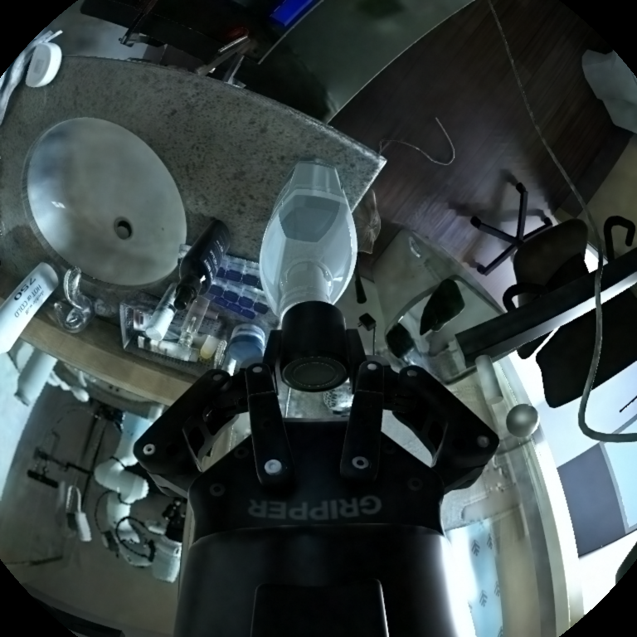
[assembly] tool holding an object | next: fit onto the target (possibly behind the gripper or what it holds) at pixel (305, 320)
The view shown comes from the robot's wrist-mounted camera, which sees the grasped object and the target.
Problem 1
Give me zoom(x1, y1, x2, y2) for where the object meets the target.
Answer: zoom(260, 280, 390, 410)
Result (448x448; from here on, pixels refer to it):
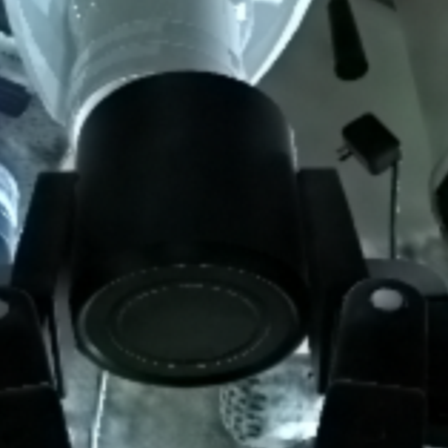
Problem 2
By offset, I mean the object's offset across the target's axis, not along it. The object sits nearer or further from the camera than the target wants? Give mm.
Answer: Further, 1.4 mm.
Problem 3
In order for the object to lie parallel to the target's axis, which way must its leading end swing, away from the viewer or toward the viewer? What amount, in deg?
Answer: away, 1.5 degrees
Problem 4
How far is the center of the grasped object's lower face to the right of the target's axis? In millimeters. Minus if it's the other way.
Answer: 5.5
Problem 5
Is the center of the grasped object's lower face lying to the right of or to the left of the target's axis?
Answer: right
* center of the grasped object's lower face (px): (185, 150)
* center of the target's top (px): (156, 138)
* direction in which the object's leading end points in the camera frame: [-0.02, -0.71, 0.71]
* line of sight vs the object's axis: 46.1 degrees
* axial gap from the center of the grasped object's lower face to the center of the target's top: 1.6 mm
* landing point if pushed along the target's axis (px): (185, 144)
